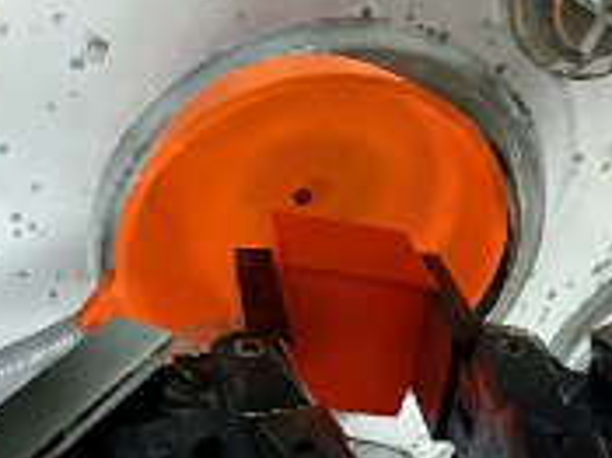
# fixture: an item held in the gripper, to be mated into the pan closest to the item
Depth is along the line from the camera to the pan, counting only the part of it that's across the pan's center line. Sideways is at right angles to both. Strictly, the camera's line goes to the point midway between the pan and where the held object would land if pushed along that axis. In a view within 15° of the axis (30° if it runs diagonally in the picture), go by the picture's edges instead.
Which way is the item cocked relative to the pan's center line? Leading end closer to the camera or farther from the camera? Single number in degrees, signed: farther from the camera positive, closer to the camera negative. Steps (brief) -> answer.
Leading end at [324, 280]
20 mm back along its center line: [338, 325]
If it were straight, that would be at [345, 342]
The difference has a component of 16.7 px closer to the camera
At about 3.62 px/mm, that's 16.7 / 3.62 = 4.6 mm
Its tail end leans asin(4.6 / 20) = 13° that way, so its leading end points farther from the camera
=> 13
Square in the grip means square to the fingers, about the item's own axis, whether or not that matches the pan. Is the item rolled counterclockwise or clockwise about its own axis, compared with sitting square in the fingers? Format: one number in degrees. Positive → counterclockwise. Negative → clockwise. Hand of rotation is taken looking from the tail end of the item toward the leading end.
-8
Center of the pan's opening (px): [318, 258]
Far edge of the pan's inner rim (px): [359, 380]
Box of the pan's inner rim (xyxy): [127, 85, 495, 391]
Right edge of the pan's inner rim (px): [494, 195]
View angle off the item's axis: 27°
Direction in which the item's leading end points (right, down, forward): [0.02, -0.39, 0.92]
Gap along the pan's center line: 7.8 mm
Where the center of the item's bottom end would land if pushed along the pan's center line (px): [317, 259]
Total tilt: 13°
